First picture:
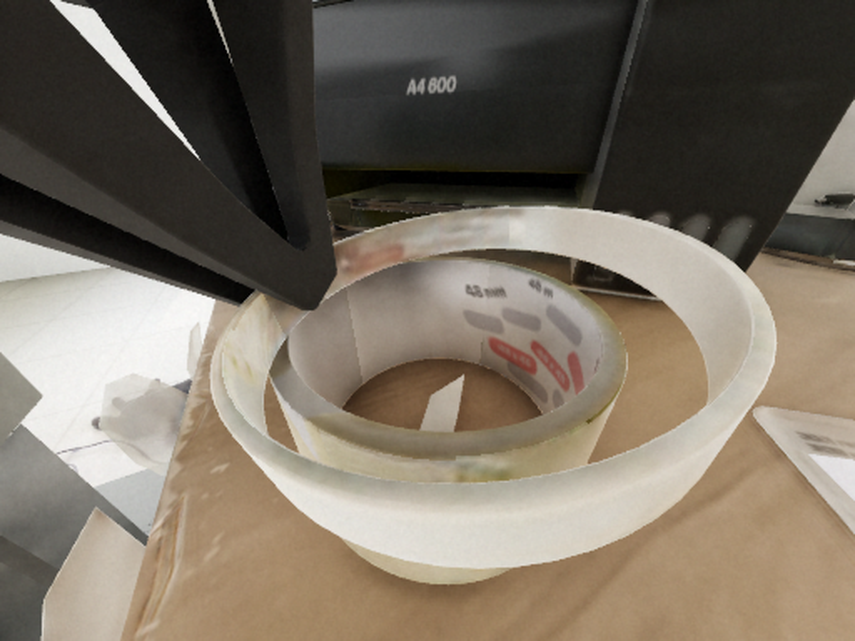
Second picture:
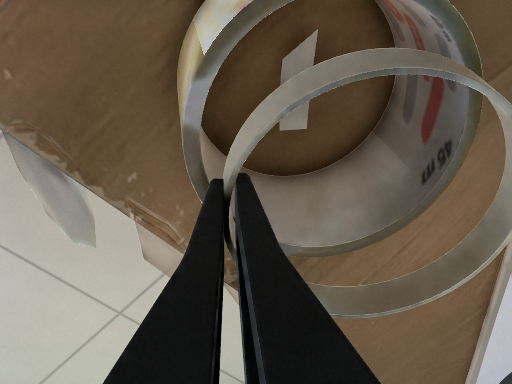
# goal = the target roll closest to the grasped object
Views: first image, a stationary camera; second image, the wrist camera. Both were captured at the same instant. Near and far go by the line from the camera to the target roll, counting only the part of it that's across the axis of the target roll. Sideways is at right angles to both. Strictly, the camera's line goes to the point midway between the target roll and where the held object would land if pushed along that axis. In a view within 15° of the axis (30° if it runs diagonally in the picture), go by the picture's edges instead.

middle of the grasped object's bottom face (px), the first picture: (459, 320)
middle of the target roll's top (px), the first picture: (441, 309)
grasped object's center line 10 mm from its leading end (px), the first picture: (454, 279)
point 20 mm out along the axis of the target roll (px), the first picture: (442, 238)
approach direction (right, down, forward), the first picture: [0.01, 0.85, 0.52]
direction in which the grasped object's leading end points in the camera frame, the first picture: [0.15, 0.82, 0.55]
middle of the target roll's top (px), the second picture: (338, 135)
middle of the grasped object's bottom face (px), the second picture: (365, 190)
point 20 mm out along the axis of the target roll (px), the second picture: (363, 167)
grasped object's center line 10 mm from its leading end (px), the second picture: (374, 211)
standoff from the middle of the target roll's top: 7 mm
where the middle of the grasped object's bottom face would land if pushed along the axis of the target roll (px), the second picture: (357, 179)
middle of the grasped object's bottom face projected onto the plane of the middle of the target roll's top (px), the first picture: (457, 345)
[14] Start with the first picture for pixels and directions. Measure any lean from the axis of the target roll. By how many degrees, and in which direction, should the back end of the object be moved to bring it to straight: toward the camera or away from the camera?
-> 3°, away from the camera
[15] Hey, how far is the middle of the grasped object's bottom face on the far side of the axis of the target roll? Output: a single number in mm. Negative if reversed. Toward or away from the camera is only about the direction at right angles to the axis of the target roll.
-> -16
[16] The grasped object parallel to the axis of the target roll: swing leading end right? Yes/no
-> no
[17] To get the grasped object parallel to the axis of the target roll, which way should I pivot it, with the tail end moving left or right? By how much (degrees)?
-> 8 degrees right
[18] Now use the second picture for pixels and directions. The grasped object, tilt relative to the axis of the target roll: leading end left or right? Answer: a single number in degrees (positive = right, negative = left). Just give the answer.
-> 8
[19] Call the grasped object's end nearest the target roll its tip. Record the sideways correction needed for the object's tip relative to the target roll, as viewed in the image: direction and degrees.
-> Left, 8°
